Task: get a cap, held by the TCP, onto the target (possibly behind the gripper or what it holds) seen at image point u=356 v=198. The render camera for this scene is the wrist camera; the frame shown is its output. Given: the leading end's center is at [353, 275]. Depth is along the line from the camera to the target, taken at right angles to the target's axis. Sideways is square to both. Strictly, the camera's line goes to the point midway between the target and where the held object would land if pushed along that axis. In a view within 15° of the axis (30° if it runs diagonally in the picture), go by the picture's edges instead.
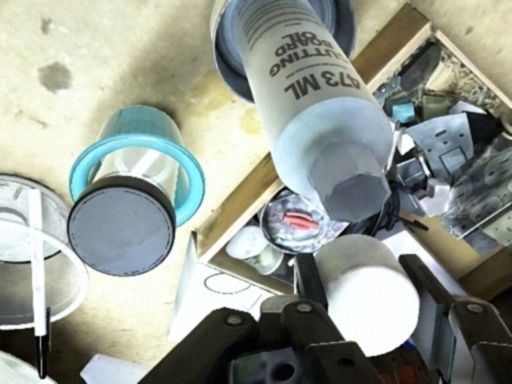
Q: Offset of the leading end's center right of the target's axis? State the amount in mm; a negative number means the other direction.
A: -12.5
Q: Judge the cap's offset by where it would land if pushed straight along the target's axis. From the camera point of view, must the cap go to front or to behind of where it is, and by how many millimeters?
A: To front, 12.4 mm
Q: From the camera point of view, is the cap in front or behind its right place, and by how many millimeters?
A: Behind, 12.4 mm
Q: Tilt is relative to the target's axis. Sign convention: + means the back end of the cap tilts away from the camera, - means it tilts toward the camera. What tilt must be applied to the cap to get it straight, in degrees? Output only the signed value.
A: +26
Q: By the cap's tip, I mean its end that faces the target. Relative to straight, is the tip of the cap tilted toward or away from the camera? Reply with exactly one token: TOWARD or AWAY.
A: AWAY
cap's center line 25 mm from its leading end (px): [368, 312]
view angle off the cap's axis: 29 degrees
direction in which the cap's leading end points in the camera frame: [0.00, -0.29, 0.96]
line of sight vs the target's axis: 47 degrees
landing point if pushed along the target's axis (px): [335, 230]
